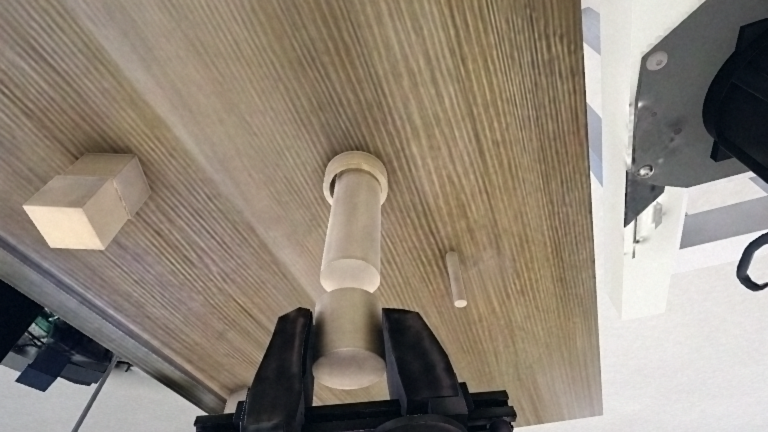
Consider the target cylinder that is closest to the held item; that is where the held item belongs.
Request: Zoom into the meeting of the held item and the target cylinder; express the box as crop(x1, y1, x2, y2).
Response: crop(260, 230, 440, 410)
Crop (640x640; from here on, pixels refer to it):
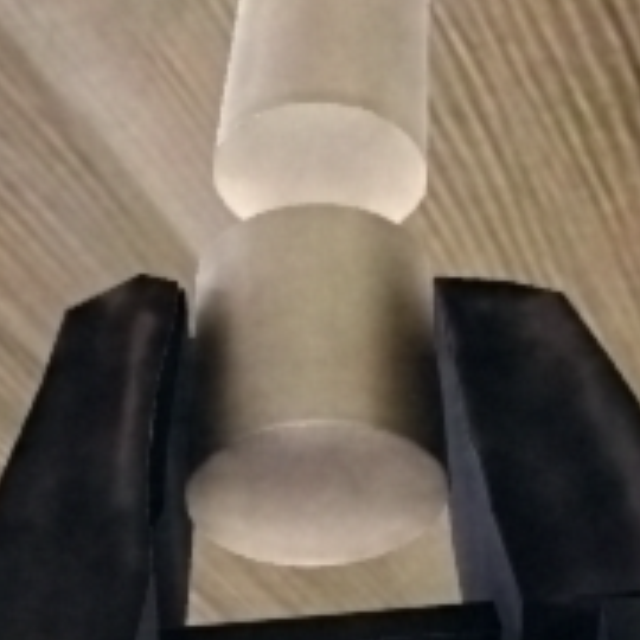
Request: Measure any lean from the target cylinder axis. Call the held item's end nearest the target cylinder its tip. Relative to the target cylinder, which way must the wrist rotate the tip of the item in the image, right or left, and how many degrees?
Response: Right, 4 degrees
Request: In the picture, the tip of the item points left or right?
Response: left
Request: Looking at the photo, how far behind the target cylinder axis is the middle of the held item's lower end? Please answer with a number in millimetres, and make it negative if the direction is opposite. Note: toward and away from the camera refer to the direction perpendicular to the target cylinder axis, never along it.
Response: -1.8
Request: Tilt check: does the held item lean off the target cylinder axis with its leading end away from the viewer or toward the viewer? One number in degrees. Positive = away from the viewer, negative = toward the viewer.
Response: 1
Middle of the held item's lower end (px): [314, 280]
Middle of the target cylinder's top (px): [320, 176]
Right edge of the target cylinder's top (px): [427, 183]
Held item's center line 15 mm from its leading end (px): [316, 386]
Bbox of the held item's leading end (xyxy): [197, 203, 431, 350]
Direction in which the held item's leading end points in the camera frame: [-0.09, -0.63, 0.77]
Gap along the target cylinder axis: 18.3 mm
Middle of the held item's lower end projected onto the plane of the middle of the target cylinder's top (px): [323, 168]
